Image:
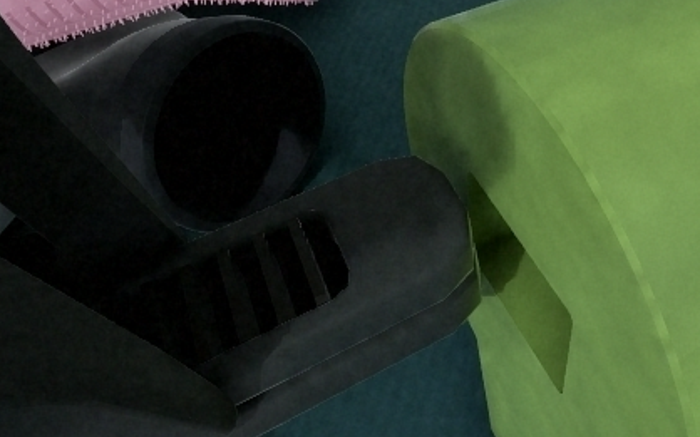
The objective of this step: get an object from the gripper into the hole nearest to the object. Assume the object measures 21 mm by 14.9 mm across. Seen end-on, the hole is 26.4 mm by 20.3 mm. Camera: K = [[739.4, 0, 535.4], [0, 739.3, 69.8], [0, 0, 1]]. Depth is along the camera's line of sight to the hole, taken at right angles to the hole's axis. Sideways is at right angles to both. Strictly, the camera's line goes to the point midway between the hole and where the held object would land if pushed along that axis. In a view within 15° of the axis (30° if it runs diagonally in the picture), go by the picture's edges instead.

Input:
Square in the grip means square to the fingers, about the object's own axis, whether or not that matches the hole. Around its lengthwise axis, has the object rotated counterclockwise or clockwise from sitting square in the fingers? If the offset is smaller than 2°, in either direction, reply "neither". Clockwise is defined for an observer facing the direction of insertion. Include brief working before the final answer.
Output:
Across its leading end, its midline runs from [442, 186] to [485, 260]
Square in the fingers, that would run from [441, 182] to [486, 264]
So it's rolled about 8° counterclockwise
=> Counterclockwise
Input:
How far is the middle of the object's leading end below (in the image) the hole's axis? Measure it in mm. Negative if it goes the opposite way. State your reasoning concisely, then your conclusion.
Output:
Leading end at [462, 221], hole at [514, 280]
Gap along the axis ≈ 3.3 mm
Pushed straight in, it lands at [484, 212]
Its miss has a component of 74.6 px up in the image
Scale that way ≈ 7.42 px/mm
Offset = 74.6 / 7.42 = 10.1 mm
=> -10.1
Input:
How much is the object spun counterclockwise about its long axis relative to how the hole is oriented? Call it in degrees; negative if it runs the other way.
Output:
3
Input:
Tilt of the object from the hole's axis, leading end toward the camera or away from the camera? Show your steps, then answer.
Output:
If it were straight, the object would be seen about 75° from end-on
It's seen about 81° from end-on
Its tail end leans 81 - 75 = 6° away from the camera, so its leading end points toward the camera
=> Toward
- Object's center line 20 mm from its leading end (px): [321, 289]
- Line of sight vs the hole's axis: 73°
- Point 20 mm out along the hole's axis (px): [376, 350]
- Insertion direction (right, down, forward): [0.85, -0.32, 0.41]
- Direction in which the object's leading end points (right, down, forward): [0.87, -0.37, 0.32]
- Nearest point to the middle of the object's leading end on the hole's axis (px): [492, 291]
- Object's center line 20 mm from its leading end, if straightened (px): [320, 286]
